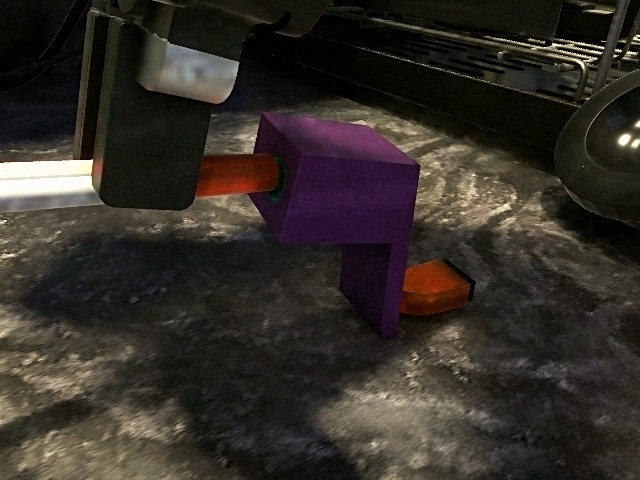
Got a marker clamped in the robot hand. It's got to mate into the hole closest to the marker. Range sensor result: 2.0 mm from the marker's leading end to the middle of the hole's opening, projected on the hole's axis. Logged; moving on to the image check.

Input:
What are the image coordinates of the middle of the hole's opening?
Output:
(275, 179)
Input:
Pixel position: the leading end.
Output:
(269, 172)
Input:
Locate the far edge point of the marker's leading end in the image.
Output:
(260, 171)
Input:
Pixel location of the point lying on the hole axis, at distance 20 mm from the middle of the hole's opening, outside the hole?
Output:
(204, 174)
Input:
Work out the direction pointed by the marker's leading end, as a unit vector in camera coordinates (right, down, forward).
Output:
[0.80, -0.13, 0.59]
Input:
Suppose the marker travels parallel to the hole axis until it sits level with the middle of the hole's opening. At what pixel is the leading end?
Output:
(276, 172)
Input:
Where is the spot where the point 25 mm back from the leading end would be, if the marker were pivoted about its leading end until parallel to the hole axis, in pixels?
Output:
(177, 165)
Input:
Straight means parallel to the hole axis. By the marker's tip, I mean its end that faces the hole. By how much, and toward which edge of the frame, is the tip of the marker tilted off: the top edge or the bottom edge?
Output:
6° toward the top edge
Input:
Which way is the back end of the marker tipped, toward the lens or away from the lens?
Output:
Toward the lens
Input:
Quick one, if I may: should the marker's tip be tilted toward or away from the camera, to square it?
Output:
Toward
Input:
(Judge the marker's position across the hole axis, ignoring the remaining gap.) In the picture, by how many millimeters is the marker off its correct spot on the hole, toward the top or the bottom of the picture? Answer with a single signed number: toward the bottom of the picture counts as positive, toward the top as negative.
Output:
-1.8 mm
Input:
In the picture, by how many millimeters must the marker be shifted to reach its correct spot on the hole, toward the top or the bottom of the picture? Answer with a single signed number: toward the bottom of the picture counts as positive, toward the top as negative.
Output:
+1.8 mm
